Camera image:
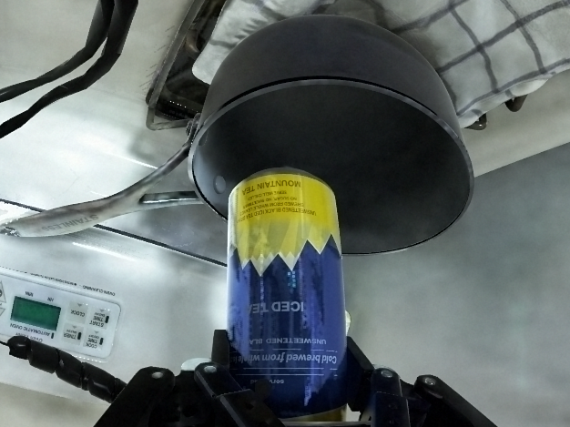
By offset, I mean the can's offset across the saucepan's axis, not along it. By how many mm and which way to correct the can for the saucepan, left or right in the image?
28.5 mm right
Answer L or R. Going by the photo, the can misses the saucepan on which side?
L
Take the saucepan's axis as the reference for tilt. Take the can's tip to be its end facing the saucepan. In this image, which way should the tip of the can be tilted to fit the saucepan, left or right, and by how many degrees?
Right, 8 degrees
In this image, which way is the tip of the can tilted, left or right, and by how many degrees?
Left, 8 degrees
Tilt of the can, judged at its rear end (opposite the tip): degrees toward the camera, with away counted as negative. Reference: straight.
-2°
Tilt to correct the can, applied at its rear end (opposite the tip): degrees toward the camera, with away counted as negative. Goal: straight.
2°
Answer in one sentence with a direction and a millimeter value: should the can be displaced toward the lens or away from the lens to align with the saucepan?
It should be displaced 8.4 mm away from the lens.
